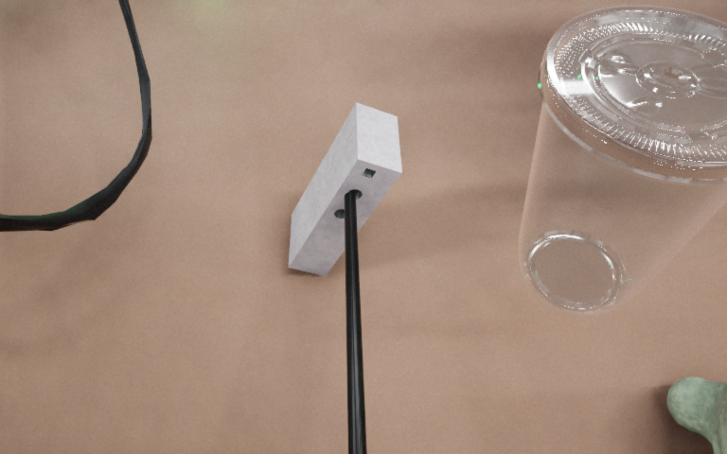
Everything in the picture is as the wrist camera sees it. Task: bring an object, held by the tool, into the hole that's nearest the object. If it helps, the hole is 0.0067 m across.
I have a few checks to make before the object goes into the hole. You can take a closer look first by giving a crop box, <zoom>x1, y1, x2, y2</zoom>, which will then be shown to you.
<zoom>290, 170, 390, 270</zoom>
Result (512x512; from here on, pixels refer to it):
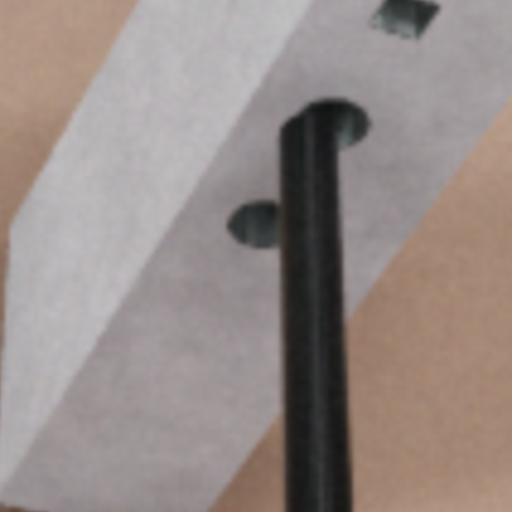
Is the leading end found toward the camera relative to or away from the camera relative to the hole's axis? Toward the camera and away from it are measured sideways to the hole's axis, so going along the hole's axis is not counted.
Toward
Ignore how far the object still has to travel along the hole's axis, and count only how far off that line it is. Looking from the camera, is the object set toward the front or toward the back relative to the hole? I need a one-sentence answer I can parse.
It is set toward the front.
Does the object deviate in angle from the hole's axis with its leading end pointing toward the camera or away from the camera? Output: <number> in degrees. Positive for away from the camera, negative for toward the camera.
13
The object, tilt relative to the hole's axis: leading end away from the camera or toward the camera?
Away
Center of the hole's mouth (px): [331, 124]
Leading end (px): [307, 137]
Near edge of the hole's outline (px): [331, 100]
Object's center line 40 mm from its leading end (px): [315, 410]
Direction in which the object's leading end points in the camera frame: [-0.04, -0.62, 0.78]
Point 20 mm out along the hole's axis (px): [335, 286]
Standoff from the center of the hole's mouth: 3.5 mm
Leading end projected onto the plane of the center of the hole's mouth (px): [307, 110]
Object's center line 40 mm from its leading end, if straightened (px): [313, 483]
